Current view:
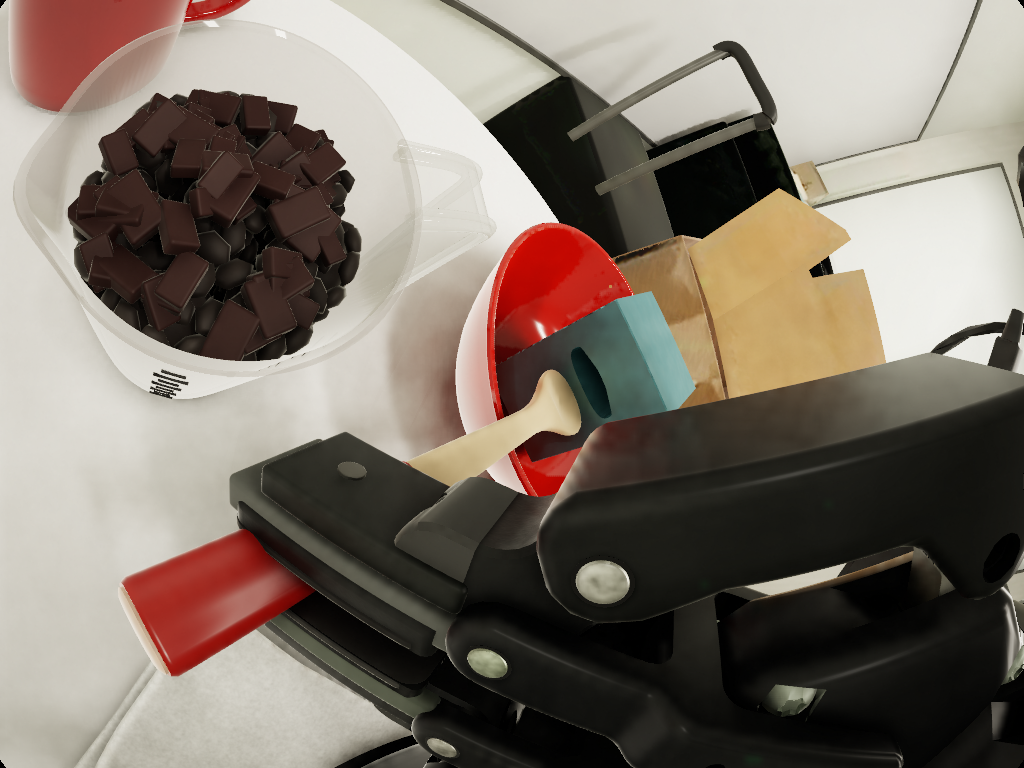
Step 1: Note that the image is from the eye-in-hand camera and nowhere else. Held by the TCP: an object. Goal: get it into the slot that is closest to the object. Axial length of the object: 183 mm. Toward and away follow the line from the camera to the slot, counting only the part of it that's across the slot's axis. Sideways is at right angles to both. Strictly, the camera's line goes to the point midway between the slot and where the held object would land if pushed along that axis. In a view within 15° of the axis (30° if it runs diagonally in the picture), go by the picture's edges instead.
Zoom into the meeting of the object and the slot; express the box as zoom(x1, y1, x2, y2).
zoom(350, 250, 660, 560)
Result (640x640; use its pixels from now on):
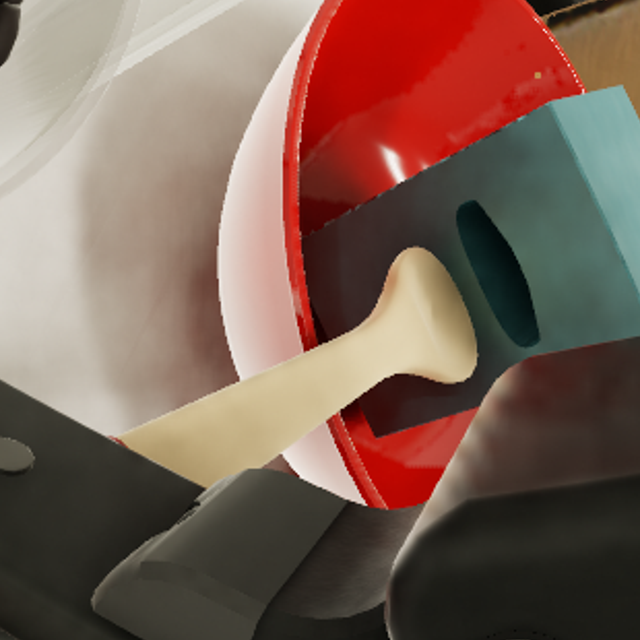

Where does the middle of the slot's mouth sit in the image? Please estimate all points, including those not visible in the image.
(499, 274)

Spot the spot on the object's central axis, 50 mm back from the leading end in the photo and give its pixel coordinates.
(371, 352)

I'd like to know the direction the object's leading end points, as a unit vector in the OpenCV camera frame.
[0.42, -0.15, 0.90]

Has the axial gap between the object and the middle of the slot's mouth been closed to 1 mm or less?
Yes

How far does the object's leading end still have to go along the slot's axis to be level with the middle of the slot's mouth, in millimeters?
0 mm

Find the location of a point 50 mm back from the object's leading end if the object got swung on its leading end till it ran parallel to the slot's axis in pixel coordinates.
(320, 379)

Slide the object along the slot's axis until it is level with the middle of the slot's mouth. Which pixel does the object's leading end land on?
(458, 301)

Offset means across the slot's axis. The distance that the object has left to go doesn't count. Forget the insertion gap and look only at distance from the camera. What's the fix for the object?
Move it toward the camera.

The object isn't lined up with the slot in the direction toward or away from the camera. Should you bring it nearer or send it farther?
Nearer

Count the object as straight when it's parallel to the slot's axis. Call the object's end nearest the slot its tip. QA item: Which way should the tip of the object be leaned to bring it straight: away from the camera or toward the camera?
The tip should be leaned 14.2° toward the camera.

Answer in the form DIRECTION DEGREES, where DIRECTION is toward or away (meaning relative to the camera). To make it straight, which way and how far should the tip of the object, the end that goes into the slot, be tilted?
toward 14.2
